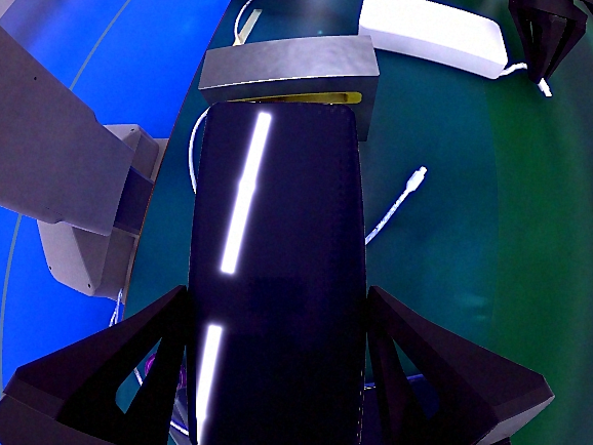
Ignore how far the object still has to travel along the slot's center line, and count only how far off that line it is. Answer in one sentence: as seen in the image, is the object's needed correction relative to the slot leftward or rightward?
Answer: Its needed correction is rightward.

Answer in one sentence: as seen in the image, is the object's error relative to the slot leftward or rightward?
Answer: Its error is leftward.

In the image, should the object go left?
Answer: No

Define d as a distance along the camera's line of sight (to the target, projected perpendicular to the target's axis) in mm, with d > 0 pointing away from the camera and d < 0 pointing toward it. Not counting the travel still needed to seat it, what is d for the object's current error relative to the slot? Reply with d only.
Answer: -29.3

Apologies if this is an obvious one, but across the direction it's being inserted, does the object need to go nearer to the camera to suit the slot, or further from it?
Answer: further

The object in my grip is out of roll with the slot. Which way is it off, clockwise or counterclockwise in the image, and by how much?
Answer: Clockwise, by 10°.

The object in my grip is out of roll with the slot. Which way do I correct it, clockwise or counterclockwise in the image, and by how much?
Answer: Counterclockwise, by 10°.
